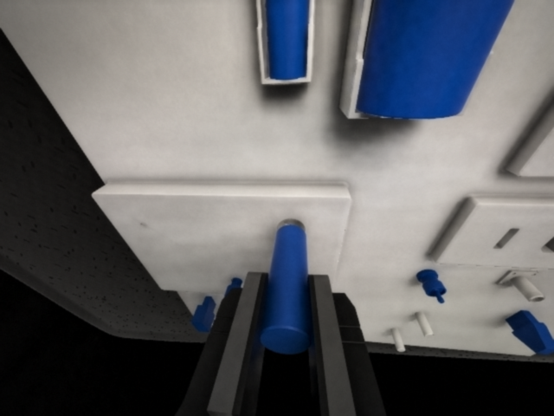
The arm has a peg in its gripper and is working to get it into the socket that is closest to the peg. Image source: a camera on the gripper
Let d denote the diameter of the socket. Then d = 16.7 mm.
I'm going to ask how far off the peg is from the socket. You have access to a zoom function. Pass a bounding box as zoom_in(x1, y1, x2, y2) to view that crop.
zoom_in(180, 150, 400, 370)
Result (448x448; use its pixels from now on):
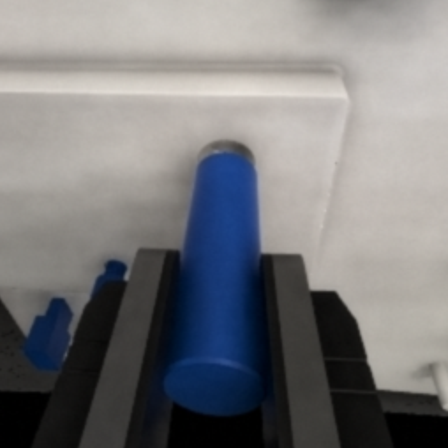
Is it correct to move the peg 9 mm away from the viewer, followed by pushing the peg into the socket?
No. Tilt the peg's tail end 7° away from the viewer, pivoting on its leading end. Then make that move, and guide it straight in.
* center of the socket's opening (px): (225, 162)
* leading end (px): (225, 176)
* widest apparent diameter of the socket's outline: 58 px
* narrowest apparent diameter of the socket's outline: 41 px
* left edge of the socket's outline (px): (197, 160)
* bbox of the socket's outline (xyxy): [197, 141, 254, 182]
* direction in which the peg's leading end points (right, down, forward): [0.10, -0.51, 0.86]
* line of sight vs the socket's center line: 44°
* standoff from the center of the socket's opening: 14 mm
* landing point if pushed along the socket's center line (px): (228, 139)
